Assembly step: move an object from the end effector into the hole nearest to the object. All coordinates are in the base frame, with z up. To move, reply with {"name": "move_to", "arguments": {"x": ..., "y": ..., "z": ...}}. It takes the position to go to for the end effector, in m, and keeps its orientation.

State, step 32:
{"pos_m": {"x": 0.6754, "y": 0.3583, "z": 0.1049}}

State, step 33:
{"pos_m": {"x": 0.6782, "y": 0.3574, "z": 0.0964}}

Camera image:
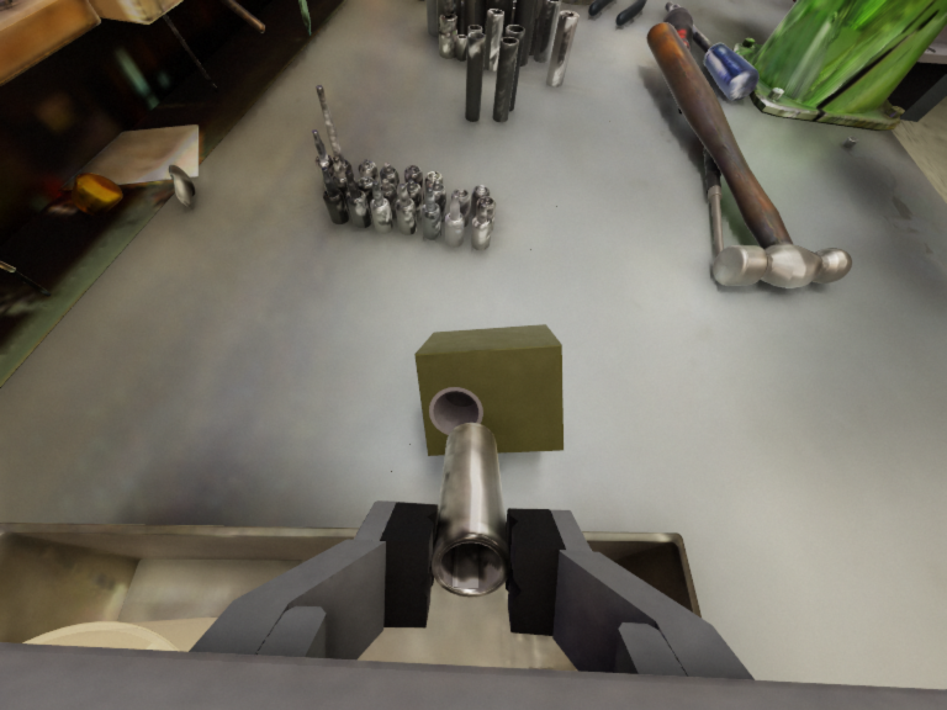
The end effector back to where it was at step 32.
{"name": "move_to", "arguments": {"x": 0.6754, "y": 0.3583, "z": 0.1049}}
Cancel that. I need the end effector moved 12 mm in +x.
{"name": "move_to", "arguments": {"x": 0.6902, "y": 0.3574, "z": 0.0964}}
